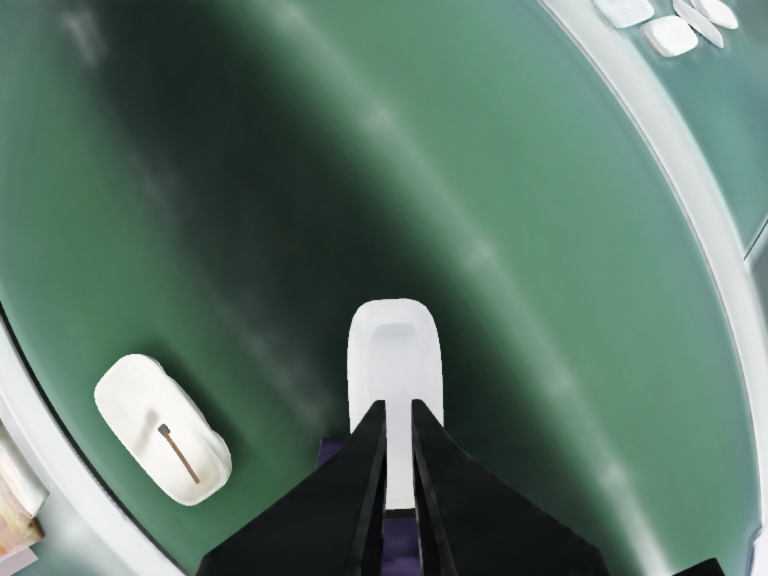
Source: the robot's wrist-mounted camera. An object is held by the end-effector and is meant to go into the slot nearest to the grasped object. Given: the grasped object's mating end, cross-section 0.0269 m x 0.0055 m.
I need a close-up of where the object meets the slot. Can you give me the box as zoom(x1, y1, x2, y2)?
zoom(200, 196, 580, 576)
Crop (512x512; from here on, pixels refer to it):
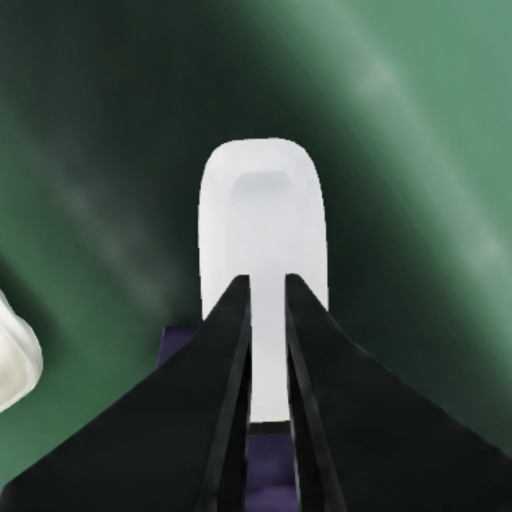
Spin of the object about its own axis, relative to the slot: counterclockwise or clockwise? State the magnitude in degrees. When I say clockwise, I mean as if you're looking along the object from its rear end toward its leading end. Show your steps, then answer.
Across its leading end, its midline runs from [232, 420] to [303, 418]
Matched to the slot, that would run from [232, 422] to [303, 416]
So it's rolled about 5° clockwise
Final answer: clockwise, 5°
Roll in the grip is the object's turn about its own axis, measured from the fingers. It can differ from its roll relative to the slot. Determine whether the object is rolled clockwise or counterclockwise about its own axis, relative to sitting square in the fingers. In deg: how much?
counterclockwise, 1°
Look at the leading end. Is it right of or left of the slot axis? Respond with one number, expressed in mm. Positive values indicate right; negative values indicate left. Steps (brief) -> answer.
Leading end at [268, 419], slot at [270, 425]
Gap along the axis ≈ 3.9 mm
Pushed straight in, it lands at [268, 431]
Its miss has a component of 1.9 px left
Scale that way ≈ 3.98 px/mm
Offset = 1.9 / 3.98 = 0.5 mm
Final answer: -0.5
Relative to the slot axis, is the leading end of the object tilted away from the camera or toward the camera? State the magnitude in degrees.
toward, 4°
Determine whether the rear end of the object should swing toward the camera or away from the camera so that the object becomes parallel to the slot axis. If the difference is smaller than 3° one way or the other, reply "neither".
toward
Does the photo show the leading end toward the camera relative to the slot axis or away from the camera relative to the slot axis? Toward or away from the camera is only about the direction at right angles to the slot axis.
toward
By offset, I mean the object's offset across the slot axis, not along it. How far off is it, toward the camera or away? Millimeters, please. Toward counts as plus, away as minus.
+3.0 mm
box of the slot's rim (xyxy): [212, 413, 326, 435]
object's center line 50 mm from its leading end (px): [262, 224]
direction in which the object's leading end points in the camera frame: [0.03, 1.00, -0.05]
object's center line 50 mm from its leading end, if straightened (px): [265, 228]
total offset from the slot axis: 3.0 mm
